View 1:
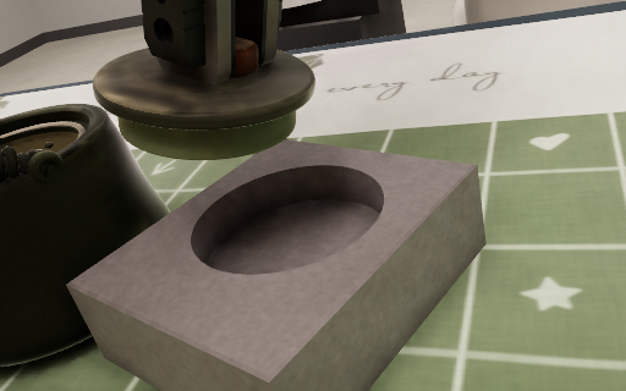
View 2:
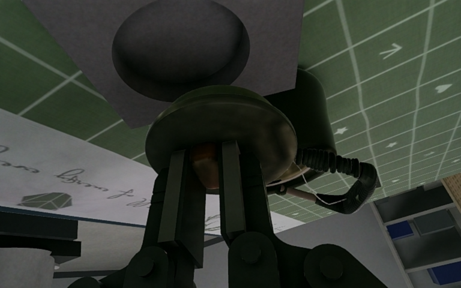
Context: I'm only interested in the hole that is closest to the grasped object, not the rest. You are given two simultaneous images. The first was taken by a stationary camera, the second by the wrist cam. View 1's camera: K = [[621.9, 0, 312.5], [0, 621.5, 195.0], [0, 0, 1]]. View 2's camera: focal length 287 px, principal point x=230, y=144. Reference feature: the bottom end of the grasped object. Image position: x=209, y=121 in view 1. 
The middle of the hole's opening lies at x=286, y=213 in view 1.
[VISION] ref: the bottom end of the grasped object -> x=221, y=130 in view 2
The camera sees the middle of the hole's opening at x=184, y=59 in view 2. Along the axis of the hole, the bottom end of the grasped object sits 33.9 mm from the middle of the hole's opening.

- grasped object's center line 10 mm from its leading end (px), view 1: x=207, y=87
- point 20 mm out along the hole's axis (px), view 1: x=269, y=155
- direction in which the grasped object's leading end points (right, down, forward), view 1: [-0.03, 0.86, 0.51]
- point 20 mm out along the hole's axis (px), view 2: x=190, y=94
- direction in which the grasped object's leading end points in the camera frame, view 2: [-0.04, -0.76, 0.65]
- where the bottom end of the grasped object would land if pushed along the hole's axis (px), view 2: x=207, y=72
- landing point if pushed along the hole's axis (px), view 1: x=242, y=221
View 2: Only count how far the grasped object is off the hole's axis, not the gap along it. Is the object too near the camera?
No
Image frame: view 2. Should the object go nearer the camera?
Yes
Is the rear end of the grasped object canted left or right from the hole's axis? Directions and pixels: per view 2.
left
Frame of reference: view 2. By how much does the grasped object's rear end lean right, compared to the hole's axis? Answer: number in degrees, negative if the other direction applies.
-9
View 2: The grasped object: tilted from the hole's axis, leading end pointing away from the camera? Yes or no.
yes
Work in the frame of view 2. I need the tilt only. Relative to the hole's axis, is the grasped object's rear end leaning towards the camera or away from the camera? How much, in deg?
towards, 12°
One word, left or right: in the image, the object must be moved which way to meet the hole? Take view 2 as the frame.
left
